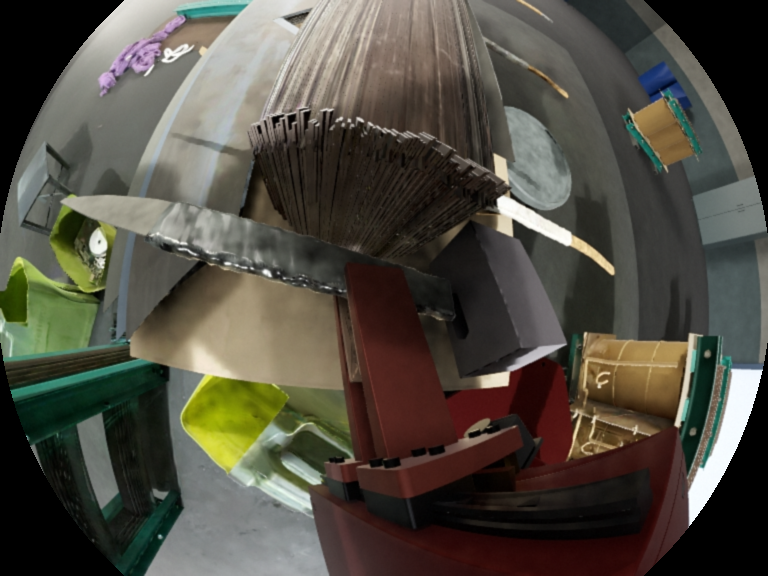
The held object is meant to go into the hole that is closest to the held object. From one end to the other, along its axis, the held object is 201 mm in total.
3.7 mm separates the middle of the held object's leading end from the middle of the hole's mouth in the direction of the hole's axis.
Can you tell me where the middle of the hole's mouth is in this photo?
(456, 316)
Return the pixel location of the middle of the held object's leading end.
(451, 300)
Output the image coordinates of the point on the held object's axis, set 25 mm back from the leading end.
(403, 287)
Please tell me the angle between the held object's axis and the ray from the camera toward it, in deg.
56
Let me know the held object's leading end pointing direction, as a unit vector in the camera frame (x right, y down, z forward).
[0.91, 0.25, 0.34]
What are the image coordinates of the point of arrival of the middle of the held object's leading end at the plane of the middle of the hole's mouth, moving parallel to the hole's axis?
(456, 301)
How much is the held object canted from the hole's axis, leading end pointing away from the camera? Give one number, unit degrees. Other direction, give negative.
-6
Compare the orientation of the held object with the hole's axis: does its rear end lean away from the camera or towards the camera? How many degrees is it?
6° away
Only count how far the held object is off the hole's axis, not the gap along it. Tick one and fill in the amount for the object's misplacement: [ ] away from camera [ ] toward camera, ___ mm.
Away from camera, 1.1 mm
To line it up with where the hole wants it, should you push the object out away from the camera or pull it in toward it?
Pull in
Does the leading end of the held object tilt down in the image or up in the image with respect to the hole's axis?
Down
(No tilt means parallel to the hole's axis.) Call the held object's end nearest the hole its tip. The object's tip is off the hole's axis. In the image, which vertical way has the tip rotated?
Down
